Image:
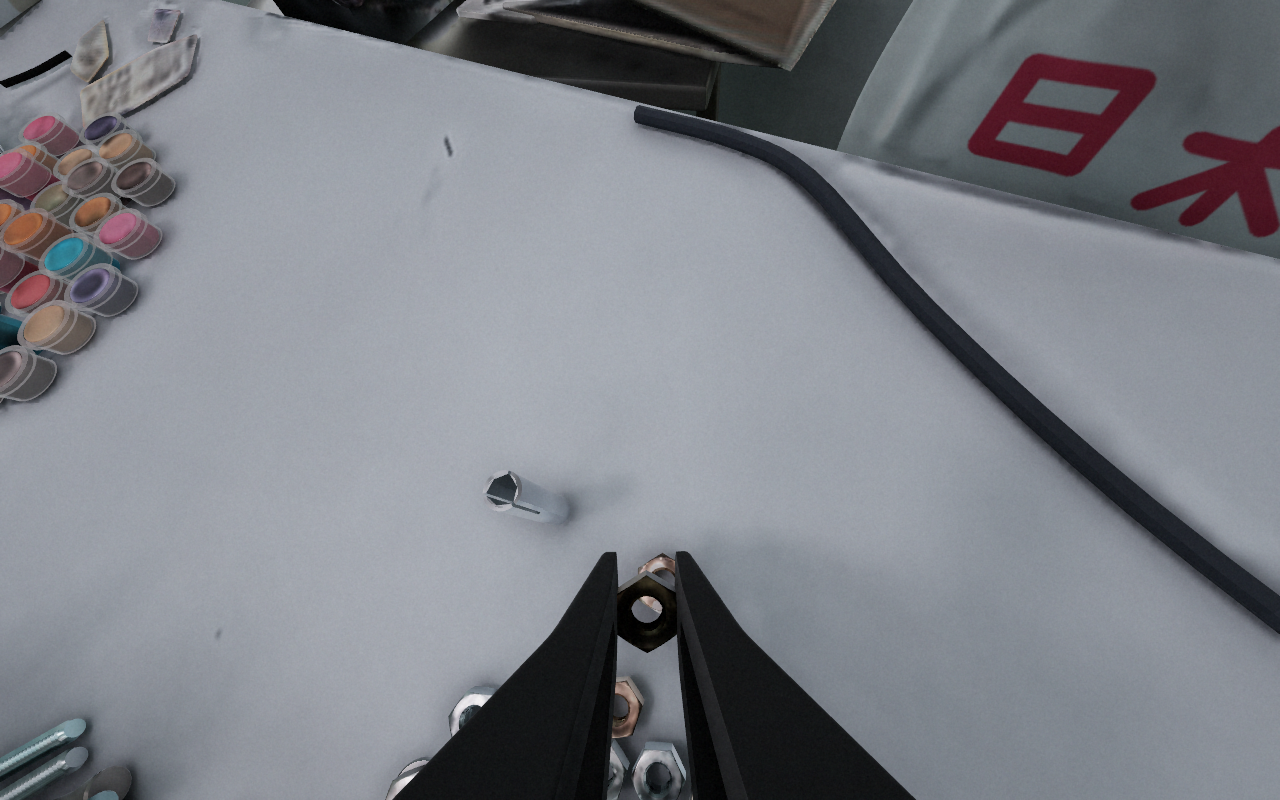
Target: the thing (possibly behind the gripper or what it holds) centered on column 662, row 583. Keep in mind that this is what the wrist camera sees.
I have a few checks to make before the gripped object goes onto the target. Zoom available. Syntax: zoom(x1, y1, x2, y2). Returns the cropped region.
zoom(560, 500, 730, 670)
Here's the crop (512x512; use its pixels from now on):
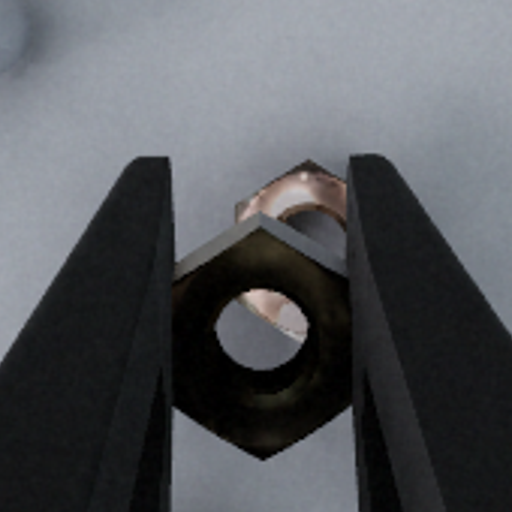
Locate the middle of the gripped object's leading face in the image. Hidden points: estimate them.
[261, 317]
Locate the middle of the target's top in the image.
[310, 252]
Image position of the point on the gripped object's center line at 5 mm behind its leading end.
[261, 336]
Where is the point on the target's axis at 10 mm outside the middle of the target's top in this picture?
[303, 258]
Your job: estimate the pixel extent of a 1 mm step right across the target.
9.7
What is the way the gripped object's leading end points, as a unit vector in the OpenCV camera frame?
[0.01, 0.17, 0.99]
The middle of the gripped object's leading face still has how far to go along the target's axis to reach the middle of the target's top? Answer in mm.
Can't tell exactly when looking along the axis: about 26 to 41 mm. A side view would help.
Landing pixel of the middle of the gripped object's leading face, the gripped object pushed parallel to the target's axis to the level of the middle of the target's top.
[288, 290]
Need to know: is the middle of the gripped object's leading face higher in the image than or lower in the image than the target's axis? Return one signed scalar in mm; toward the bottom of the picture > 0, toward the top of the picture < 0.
+3.6
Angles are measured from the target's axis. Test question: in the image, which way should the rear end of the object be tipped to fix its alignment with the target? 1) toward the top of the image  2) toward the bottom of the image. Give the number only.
1
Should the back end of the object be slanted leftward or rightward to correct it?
It should be slanted leftward.
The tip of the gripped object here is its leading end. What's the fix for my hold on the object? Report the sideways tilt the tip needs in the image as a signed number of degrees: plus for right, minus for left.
6°
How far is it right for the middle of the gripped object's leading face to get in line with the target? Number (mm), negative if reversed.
+2.3
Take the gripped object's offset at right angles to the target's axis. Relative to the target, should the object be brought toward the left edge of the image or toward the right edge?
It should be brought toward the right edge.
